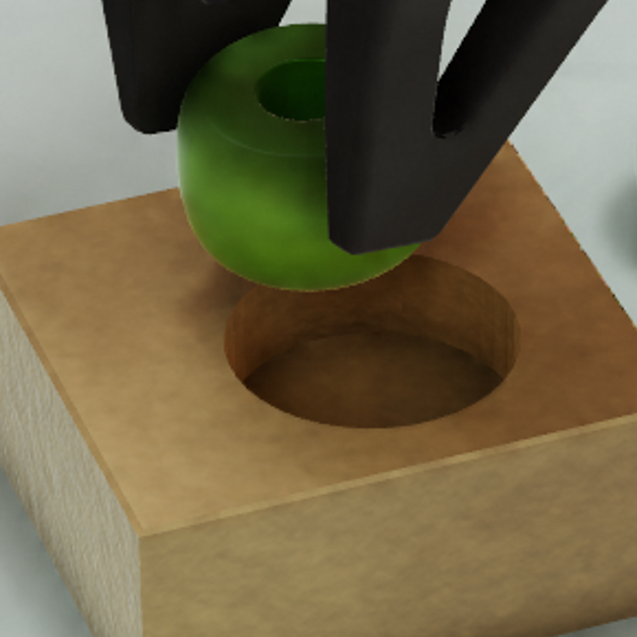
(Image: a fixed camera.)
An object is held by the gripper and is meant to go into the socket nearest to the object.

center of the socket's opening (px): (372, 338)
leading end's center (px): (315, 223)
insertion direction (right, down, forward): [0.02, 0.80, 0.60]
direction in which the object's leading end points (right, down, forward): [0.06, 0.76, 0.65]
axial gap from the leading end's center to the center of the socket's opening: 0.67 cm
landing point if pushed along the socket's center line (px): (316, 273)
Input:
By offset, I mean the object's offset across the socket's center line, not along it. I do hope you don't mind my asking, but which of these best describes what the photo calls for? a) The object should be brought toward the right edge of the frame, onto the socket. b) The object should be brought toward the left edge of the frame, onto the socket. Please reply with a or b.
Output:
a
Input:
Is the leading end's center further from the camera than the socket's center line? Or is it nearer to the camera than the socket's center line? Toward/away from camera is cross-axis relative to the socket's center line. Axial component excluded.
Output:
further
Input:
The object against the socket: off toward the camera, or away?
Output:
away
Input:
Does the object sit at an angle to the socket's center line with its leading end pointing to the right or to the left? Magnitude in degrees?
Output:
right, 2.4°
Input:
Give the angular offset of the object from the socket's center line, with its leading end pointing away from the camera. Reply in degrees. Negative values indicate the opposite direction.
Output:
3.6
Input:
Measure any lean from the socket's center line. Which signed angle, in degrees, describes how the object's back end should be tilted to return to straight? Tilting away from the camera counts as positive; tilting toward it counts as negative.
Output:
+3.6°
